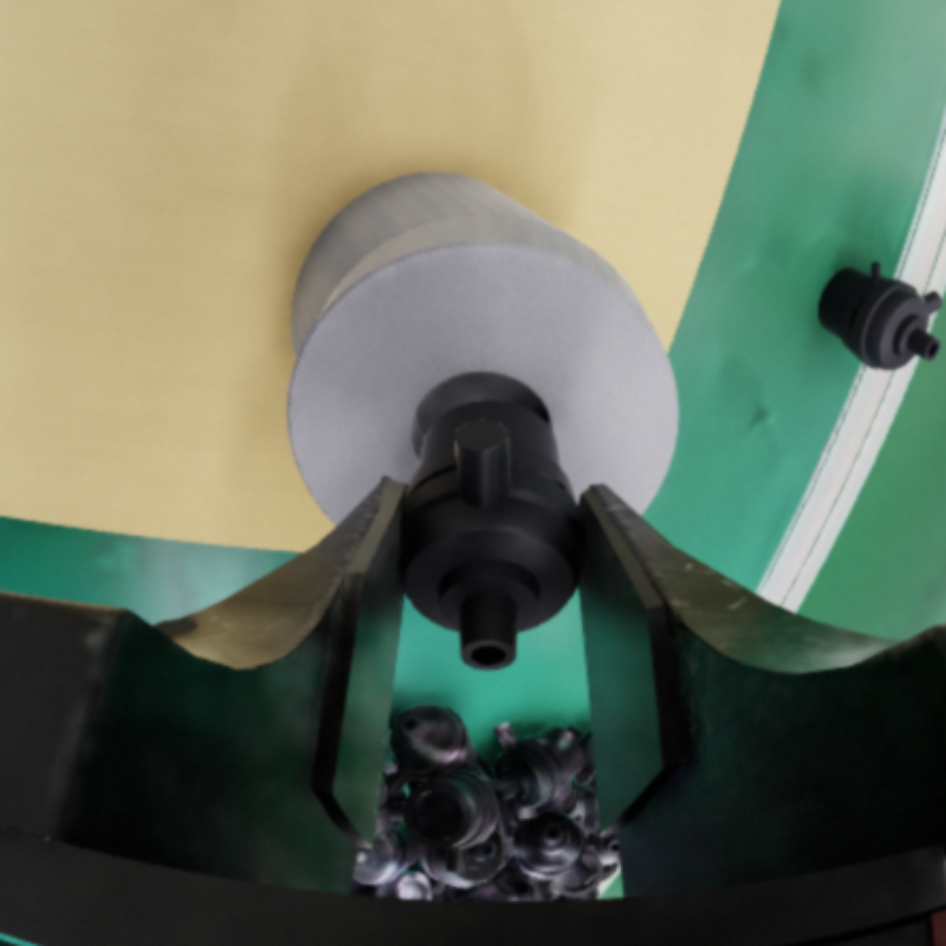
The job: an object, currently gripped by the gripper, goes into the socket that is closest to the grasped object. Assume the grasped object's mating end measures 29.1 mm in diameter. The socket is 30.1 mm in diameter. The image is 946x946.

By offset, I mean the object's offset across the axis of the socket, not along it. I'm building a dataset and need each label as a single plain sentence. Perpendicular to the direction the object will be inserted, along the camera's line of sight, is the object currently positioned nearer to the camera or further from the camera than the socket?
It is positioned further from the camera.
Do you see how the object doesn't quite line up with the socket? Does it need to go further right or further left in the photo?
It needs to go further left.
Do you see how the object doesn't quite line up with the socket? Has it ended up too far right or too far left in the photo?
It's ended up too far right.
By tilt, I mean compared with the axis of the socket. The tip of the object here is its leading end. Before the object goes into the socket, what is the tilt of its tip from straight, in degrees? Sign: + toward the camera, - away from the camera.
+10°
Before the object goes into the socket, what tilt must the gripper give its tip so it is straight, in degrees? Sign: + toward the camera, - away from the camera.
-10°
